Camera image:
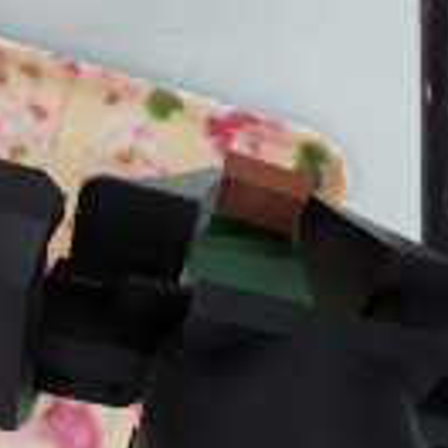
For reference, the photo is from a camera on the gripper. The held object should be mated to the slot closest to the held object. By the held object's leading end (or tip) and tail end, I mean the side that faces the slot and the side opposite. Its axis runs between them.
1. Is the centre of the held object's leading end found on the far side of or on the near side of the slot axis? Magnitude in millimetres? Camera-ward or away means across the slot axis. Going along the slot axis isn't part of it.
Unclear from this view: somewhere between 6.0 mm to the near side and 6.0 mm to the far side. A closer look or another angle would help.
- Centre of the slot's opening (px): (250, 228)
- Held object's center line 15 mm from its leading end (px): (263, 185)
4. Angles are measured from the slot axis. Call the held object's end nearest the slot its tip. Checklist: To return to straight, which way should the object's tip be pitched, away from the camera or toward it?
The tip should be pitched 9° toward the camera.
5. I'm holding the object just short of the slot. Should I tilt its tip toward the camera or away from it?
Toward the camera.
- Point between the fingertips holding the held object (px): (266, 188)
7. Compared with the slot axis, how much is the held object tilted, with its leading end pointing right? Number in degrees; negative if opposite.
-8
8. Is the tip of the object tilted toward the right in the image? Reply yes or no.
no
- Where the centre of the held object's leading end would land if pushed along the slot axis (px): (250, 229)
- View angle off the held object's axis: 52°
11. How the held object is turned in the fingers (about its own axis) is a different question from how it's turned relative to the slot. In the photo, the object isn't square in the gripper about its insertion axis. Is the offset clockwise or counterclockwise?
Clockwise
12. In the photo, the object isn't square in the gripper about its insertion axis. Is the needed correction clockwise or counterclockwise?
Counterclockwise
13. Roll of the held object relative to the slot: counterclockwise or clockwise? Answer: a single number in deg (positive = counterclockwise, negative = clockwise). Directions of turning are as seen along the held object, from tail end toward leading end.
-9
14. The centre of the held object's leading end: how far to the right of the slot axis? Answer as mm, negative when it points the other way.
0.0
